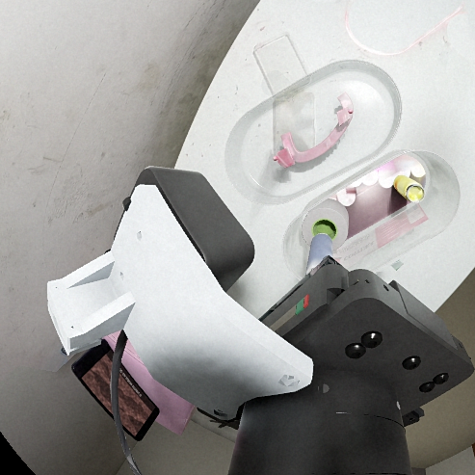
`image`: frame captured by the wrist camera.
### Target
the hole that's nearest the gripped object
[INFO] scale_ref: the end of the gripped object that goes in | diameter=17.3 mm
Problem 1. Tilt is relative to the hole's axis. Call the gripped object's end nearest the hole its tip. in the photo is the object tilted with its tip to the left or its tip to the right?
left
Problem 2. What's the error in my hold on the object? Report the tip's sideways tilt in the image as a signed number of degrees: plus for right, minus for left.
-4°
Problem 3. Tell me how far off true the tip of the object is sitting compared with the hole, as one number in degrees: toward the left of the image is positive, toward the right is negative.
4°
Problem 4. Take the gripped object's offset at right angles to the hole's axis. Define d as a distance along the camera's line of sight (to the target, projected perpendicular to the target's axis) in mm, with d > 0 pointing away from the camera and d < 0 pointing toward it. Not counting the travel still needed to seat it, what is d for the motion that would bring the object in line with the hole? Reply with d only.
-3.5
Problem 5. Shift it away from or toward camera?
Toward
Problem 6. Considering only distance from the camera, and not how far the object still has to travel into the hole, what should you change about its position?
Move it closer to the camera
